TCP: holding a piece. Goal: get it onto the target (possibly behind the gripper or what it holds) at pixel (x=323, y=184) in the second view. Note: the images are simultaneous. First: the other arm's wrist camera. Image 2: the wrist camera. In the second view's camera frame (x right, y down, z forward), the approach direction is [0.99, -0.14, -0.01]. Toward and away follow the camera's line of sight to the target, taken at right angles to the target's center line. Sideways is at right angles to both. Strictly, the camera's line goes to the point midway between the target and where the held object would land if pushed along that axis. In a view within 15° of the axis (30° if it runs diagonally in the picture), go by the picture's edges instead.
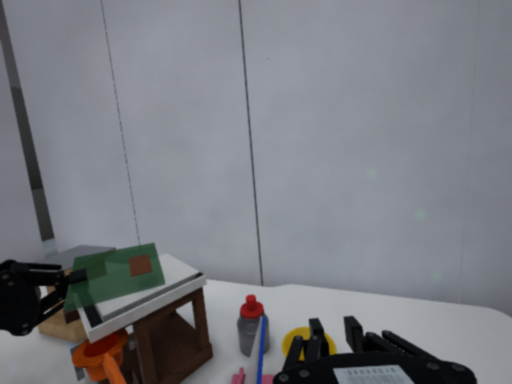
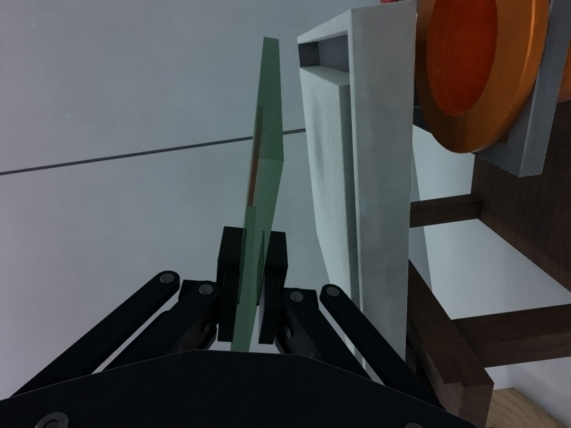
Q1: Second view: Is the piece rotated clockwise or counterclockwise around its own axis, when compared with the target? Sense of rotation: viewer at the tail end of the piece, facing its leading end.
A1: clockwise

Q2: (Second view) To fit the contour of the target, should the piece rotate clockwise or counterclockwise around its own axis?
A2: counterclockwise

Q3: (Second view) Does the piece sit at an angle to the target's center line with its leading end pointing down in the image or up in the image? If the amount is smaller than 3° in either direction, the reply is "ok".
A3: down

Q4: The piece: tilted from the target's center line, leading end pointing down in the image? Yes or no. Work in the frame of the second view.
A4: yes

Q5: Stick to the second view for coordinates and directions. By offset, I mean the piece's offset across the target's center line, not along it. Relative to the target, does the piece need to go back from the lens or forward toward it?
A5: Back from the lens, 27.2 mm.

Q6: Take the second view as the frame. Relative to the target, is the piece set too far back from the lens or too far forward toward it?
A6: Too far forward toward the lens, 27.2 mm.

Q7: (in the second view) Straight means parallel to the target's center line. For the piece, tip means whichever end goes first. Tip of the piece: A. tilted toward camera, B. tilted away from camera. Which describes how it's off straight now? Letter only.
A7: B

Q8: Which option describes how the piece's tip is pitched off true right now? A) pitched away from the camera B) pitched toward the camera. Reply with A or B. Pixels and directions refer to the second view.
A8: A
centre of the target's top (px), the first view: [138, 281]
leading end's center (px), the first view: [118, 272]
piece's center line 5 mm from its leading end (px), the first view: [118, 269]
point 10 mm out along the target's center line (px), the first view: [137, 274]
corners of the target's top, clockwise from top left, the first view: [70, 287], [166, 253], [206, 274], [87, 332]
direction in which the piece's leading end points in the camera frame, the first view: [-0.10, 0.93, 0.36]
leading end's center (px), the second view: [263, 191]
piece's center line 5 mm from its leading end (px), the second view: [251, 190]
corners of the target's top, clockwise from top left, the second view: [295, 36], [348, 6], [365, 416], [316, 233]
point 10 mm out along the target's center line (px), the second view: [303, 187]
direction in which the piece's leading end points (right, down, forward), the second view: [0.99, 0.11, 0.12]
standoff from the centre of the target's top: 28.0 mm
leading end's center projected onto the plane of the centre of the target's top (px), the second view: [330, 182]
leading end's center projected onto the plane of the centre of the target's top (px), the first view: [122, 291]

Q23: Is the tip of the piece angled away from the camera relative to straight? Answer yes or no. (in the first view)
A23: yes

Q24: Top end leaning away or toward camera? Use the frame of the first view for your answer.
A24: toward
